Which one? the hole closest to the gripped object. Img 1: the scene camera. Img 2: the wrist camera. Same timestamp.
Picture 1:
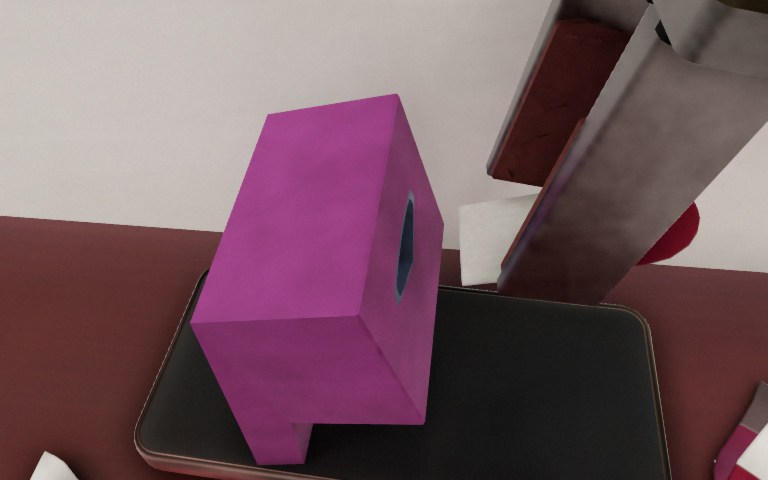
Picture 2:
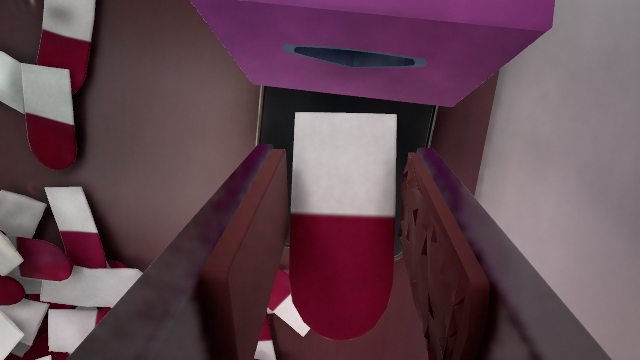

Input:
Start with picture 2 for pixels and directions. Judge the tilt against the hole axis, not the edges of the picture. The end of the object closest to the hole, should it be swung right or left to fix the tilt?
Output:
It should be swung right.
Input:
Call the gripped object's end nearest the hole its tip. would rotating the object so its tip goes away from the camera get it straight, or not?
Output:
yes
